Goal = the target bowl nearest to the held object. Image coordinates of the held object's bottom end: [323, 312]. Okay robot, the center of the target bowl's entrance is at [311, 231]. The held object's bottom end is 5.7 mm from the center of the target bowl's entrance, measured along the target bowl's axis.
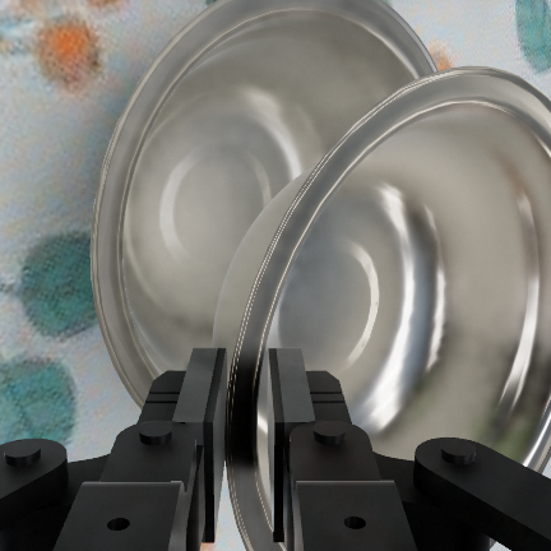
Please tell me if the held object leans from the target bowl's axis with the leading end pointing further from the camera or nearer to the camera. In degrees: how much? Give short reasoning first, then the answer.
Leading end at [323, 312]
30 mm back along its center line: [405, 341]
If it were straight, that would be at [404, 341]
The difference has a component of 0.1 px further from the camera
At about 2.45 px/mm, that's 0.1 / 2.45 = 0.0 mm
Its back end leans asin(0.0 / 30) = 0° that way
So: 0°

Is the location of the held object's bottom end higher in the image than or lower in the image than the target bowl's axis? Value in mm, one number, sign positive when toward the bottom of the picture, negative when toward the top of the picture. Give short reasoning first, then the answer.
Leading end at [323, 312], target bowl at [311, 231]
Gap along the axis ≈ 5.7 mm
Pushed straight in, it lands at [309, 307]
Its miss has a component of 72.8 px toward the bottom of the picture
Scale that way ≈ 3.56 px/mm
Offset = 72.8 / 3.56 = 20.4 mm
So: 20.4

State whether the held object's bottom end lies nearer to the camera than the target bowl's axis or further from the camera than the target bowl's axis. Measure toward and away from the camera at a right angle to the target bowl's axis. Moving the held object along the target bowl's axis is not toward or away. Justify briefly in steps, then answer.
Leading end at [323, 312], target bowl at [311, 231]
Gap along the axis ≈ 5.7 mm
Pushed straight in, it lands at [309, 307]
Its miss has a component of 20.1 px further from the camera
Scale that way ≈ 2.53 px/mm
Offset = 20.1 / 2.53 = 7.9 mm
So: further

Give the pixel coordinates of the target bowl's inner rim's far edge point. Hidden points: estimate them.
[434, 275]

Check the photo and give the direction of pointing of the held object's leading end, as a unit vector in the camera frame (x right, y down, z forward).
[-0.65, -0.21, 0.73]

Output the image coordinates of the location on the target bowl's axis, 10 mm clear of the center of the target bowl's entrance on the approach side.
[336, 238]

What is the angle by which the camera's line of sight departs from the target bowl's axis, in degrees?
44

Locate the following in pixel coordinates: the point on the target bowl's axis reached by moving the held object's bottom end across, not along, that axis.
[325, 235]
